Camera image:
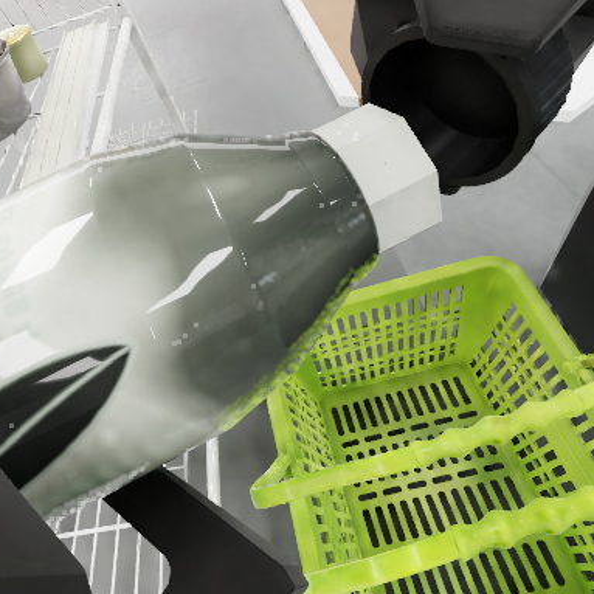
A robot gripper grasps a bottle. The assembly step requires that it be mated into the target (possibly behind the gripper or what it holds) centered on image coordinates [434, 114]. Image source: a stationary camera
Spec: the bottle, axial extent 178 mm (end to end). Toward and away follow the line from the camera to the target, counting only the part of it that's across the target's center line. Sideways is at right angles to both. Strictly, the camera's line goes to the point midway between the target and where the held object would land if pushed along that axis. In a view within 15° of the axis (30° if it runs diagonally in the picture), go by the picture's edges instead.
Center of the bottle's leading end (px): (395, 168)
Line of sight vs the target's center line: 45°
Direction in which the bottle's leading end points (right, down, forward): [0.89, -0.45, 0.06]
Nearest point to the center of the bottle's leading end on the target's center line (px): (406, 140)
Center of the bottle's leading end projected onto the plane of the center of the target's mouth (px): (421, 143)
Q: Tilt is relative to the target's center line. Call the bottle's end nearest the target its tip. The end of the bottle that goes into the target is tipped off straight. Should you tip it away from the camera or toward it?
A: away
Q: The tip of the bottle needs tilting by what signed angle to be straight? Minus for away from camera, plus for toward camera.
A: -12°
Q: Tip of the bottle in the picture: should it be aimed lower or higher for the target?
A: higher
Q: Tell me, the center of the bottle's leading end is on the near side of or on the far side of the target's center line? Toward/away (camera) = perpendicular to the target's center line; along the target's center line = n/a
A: Far side
